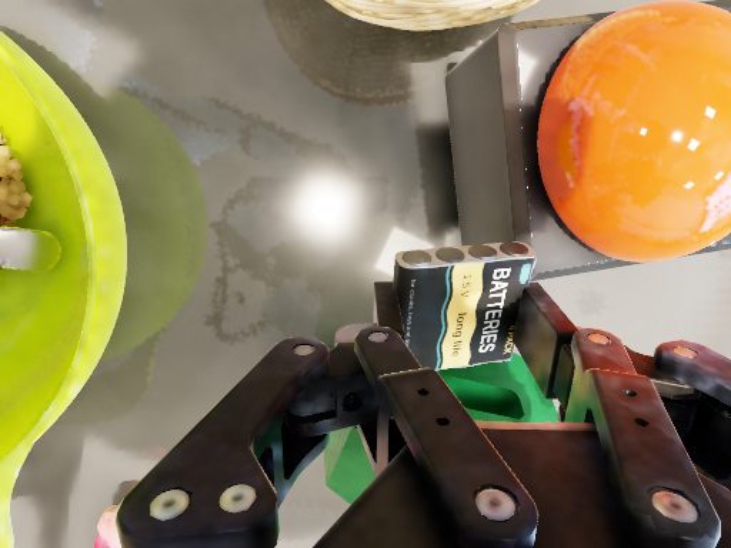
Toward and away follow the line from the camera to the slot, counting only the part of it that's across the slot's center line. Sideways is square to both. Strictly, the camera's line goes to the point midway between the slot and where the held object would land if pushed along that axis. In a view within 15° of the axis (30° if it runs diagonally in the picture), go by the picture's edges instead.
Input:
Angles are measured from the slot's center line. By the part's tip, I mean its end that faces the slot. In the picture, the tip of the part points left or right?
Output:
right
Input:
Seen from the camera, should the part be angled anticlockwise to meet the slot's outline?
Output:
No
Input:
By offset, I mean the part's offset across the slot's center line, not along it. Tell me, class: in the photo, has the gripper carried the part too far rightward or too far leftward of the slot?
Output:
It has carried it too far leftward.
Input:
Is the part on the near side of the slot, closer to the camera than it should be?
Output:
No
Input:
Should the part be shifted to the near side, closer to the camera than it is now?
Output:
Yes
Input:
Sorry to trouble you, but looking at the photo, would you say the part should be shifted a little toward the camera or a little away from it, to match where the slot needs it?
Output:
toward
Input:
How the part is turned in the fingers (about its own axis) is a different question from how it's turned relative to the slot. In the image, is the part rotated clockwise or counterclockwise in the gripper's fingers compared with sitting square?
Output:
counterclockwise
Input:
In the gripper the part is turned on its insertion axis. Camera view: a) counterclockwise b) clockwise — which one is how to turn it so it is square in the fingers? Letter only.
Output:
b
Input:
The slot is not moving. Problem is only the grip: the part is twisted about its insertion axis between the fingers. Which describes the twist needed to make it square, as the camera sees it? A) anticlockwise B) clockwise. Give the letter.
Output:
B
